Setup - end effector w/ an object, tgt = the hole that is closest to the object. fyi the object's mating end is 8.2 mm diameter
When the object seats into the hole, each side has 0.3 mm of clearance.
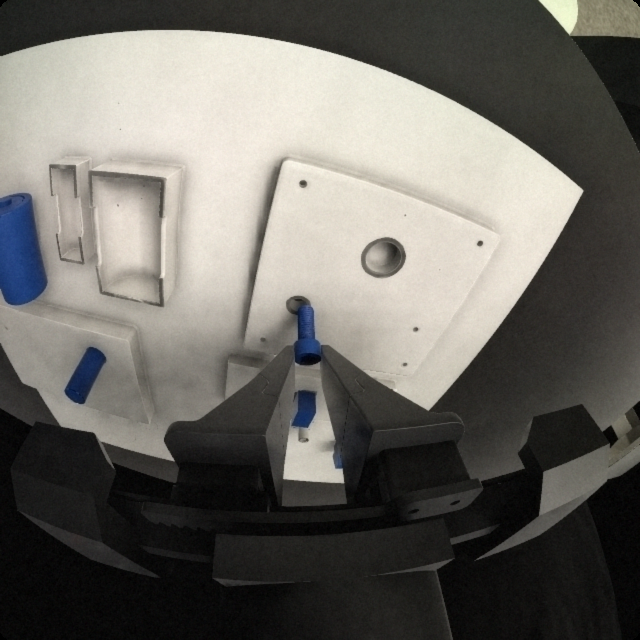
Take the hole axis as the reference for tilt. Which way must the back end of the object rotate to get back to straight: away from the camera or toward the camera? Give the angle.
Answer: Toward the camera, 15°
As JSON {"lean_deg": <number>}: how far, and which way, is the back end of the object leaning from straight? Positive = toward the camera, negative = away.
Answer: {"lean_deg": -15}
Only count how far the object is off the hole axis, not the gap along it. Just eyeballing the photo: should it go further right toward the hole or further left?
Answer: It should go further left.
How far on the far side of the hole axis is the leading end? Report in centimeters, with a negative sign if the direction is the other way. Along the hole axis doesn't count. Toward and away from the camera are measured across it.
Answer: 0.00
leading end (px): [305, 309]
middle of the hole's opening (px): [298, 305]
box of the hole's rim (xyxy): [289, 298, 306, 312]
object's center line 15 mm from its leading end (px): [306, 335]
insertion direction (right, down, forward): [-0.04, -0.65, 0.76]
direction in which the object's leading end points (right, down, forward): [-0.06, -0.82, 0.57]
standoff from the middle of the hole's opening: 0.35 cm
